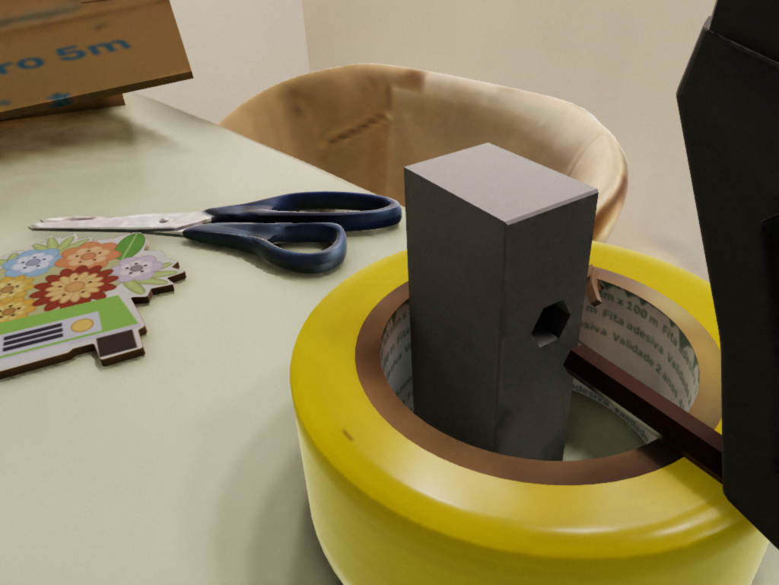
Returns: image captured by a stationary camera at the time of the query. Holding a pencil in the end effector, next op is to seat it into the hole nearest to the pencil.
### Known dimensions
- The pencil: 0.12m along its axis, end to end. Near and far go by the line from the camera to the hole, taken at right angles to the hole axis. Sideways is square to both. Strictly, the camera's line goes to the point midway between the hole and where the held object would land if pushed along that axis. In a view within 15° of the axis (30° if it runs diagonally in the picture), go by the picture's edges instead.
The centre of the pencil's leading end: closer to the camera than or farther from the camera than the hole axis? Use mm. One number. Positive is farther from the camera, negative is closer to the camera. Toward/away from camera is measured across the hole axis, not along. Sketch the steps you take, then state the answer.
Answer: Leading end at (575, 358), hole at (551, 323)
Gap along the axis ≈ 7.9 mm
Pushed straight in, it lands at (550, 340)
Its miss has a component of 9.0 px farther from the camera
Scale that way ≈ 2.46 px/mm
Offset = 9.0 / 2.46 = 3.7 mm
So: 3.7
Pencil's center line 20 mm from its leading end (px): (648, 408)
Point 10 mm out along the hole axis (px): (584, 345)
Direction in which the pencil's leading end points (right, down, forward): [-0.52, -0.43, 0.74]
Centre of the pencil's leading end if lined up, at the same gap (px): (577, 341)
